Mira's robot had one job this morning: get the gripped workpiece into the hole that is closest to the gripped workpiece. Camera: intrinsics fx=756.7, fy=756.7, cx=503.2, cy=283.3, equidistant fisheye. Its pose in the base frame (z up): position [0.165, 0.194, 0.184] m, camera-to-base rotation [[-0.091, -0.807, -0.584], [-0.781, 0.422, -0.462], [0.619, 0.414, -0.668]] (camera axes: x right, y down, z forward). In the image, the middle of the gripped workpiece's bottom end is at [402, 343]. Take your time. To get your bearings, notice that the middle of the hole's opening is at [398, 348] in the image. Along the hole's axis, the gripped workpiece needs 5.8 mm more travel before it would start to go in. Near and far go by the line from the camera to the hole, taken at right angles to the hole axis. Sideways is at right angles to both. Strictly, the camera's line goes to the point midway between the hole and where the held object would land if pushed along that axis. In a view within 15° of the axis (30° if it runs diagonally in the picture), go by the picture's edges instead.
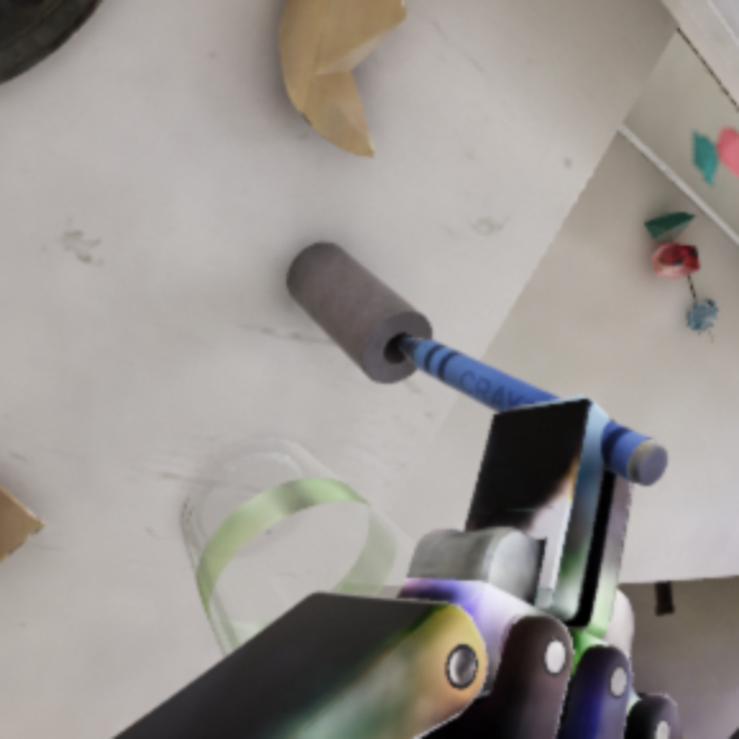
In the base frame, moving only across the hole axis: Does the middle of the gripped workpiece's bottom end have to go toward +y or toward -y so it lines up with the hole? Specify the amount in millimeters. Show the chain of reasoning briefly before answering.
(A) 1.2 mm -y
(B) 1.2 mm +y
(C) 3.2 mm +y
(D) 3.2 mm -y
Move toward the bottom of the picture ≈ 1.7 mm, along [-0.45, 0.89, 0.00]
Move further from the camera ≈ 6.0 mm, along [-0.89, -0.45, 0.00]
y: 1.7 × 0.89 + 6.0 × -0.45 = -1.2 mm
=> A
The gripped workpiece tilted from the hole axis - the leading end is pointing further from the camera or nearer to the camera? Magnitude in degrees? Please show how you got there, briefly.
Leading end at [402, 343]
50 mm back along its center line: [527, 405]
If it were straight, that would be at [535, 458]
The difference has a component of 32.2 px nearer to the camera
At about 2.79 px/mm, that's 32.2 / 2.79 = 11.5 mm
Its rear end leans asin(11.5 / 50) = 13° that way, so its leading end points further from the camera
=> 13° further
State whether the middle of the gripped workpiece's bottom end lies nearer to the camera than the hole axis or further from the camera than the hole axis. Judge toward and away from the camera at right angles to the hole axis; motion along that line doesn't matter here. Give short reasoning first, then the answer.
Leading end at [402, 343], hole at [398, 348]
Gap along the axis ≈ 5.8 mm
Pushed straight in, it lands at [390, 332]
Its miss has a component of 17.0 px nearer to the camera
Scale that way ≈ 2.84 px/mm
Offset = 17.0 / 2.84 = 6.0 mm
=> Nearer
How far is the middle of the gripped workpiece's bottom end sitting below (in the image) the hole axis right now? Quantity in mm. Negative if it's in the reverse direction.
-1.7
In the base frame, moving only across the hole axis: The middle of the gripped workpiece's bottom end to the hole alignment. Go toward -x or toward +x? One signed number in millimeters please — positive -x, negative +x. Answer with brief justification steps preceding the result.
Move toward the bottom of the picture ≈ 1.7 mm, along [-0.45, 0.89, 0.00]
Move further from the camera ≈ 6.0 mm, along [-0.89, -0.45, 0.00]
x: 1.7 × -0.45 + 6.0 × -0.89 = -6.1 mm
=> 6.1
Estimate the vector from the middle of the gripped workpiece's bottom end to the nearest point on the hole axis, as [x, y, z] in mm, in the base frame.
[-6.1, -1.2, 0.0]
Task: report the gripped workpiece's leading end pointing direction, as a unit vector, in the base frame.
[-0.27, 0.02, -0.96]
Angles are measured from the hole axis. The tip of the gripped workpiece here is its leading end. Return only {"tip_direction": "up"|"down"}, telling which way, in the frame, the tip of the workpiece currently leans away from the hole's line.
{"tip_direction": "down"}
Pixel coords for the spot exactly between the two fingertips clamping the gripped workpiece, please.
[567, 424]
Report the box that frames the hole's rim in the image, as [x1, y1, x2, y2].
[383, 333, 413, 364]
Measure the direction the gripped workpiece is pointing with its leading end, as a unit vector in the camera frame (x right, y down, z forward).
[-0.58, -0.18, 0.79]
